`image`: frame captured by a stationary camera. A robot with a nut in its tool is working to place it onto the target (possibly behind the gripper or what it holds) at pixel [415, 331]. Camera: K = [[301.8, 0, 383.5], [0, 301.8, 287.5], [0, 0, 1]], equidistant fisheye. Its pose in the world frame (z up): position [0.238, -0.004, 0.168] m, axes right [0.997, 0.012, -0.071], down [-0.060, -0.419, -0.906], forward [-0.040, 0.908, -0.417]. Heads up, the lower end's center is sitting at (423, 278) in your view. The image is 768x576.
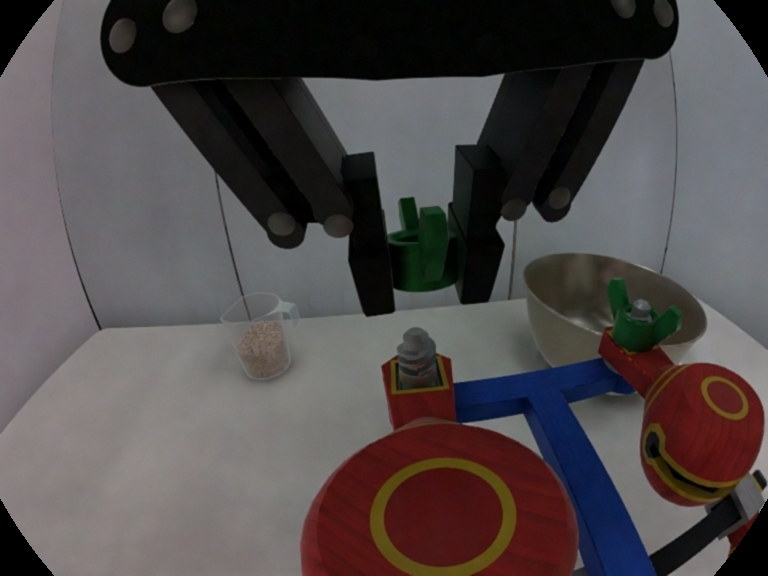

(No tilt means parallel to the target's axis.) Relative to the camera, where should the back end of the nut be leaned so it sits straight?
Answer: Toward the camera
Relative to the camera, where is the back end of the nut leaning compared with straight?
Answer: Away from the camera
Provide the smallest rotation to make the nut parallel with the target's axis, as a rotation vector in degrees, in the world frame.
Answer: [3, 3, 0]
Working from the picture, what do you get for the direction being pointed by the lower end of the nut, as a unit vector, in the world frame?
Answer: [0.04, -0.05, -1.00]
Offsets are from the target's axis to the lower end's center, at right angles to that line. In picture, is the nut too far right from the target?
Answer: Yes
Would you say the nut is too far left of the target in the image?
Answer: No
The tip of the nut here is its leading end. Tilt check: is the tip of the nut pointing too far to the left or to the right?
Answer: right
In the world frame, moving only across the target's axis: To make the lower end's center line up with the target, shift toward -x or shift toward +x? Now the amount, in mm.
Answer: 2 mm -x
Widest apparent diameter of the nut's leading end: 73 px
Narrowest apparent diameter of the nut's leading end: 26 px
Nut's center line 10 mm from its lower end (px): (419, 239)
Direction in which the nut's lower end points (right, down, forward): [0.11, 0.92, 0.37]
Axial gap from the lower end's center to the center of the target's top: 15 mm
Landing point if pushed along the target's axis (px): (423, 331)
